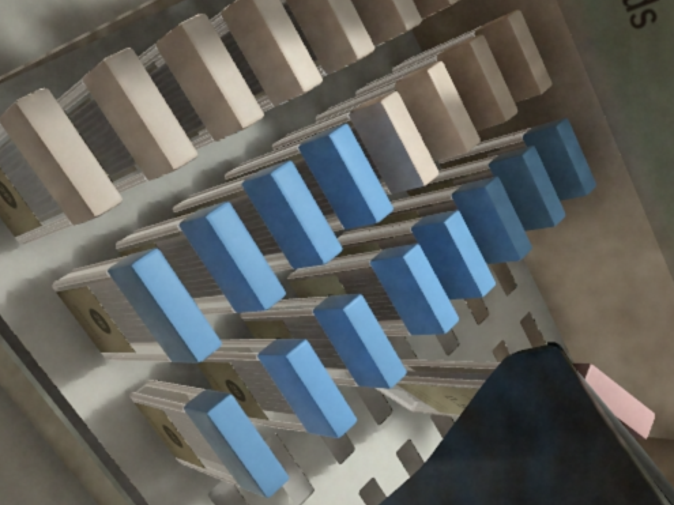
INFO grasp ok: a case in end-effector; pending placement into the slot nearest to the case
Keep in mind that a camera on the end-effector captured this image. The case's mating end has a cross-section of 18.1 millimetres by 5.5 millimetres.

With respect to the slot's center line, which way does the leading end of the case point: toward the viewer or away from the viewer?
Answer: Away

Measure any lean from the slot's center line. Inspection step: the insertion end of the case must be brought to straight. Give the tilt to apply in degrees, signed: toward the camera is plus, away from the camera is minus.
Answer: 6.3°

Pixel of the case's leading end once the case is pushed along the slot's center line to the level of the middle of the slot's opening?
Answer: [383, 385]

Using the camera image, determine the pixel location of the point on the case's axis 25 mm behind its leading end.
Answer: [449, 390]

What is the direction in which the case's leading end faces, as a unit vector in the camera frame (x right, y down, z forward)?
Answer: [-0.56, 0.05, 0.83]

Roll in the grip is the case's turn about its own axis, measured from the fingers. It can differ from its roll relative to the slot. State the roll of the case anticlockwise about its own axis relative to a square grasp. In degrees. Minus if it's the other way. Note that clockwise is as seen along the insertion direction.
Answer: +12.4

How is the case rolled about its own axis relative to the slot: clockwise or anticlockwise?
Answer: Anticlockwise

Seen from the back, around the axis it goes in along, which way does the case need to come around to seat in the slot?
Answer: Clockwise

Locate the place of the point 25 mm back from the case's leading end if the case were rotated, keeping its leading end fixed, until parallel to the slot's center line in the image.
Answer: [459, 390]

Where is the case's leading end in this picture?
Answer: [389, 385]

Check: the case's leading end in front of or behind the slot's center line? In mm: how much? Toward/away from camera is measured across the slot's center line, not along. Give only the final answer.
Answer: 4 mm behind

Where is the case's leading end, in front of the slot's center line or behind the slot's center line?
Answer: Behind

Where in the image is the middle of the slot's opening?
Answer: [369, 391]

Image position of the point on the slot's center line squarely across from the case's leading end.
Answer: [375, 391]

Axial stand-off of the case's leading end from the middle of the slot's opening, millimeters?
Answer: 3 mm

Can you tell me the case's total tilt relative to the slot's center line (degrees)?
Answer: 6.3
